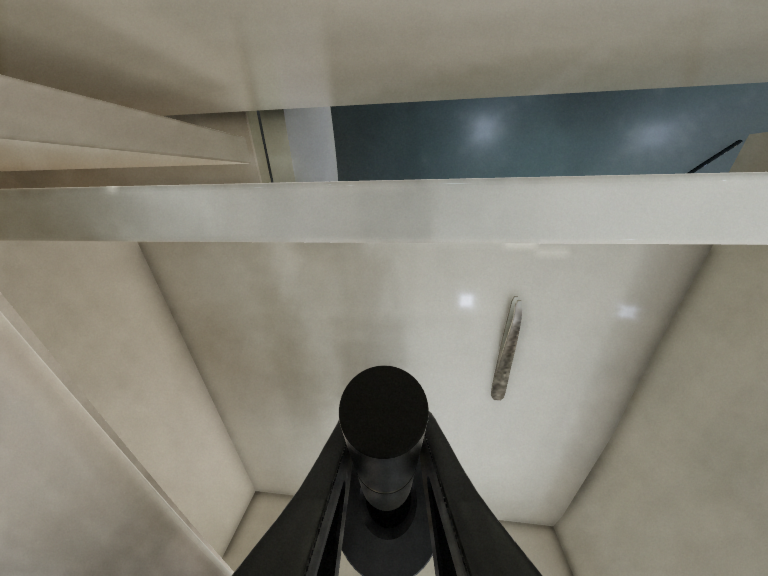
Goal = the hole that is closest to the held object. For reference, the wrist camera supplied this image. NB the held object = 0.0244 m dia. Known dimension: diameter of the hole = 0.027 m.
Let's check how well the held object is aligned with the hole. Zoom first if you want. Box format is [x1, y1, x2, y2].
[260, 346, 490, 576]
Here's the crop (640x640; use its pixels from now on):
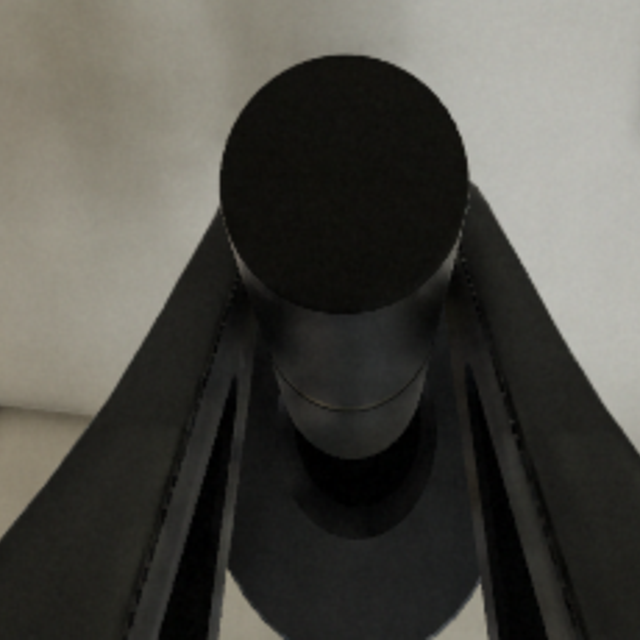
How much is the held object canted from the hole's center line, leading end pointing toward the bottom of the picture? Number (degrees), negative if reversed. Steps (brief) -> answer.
Leading end at (351, 361)
50 mm back along its center line: (347, 253)
If it were straight, that would be at (345, 342)
The difference has a component of 89.8 px toward the top of the picture
At about 10.46 px/mm, that's 89.8 / 10.46 = 8.6 mm
Its back end leans asin(8.6 / 50) = 10° that way, so its leading end points toward the bottom of the picture
Final answer: +10
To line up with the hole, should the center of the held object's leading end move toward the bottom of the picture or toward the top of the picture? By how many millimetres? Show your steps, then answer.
Leading end at (351, 361), hole at (355, 421)
Gap along the axis ≈ 4.8 mm
Pushed straight in, it lands at (351, 362)
Its miss has a component of 59.5 px toward the top of the picture
Scale that way ≈ 7.65 px/mm
Offset = 59.5 / 7.65 = 7.8 mm
Final answer: Down, 7.8 mm
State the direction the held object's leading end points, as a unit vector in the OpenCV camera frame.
[0.02, 0.77, 0.63]
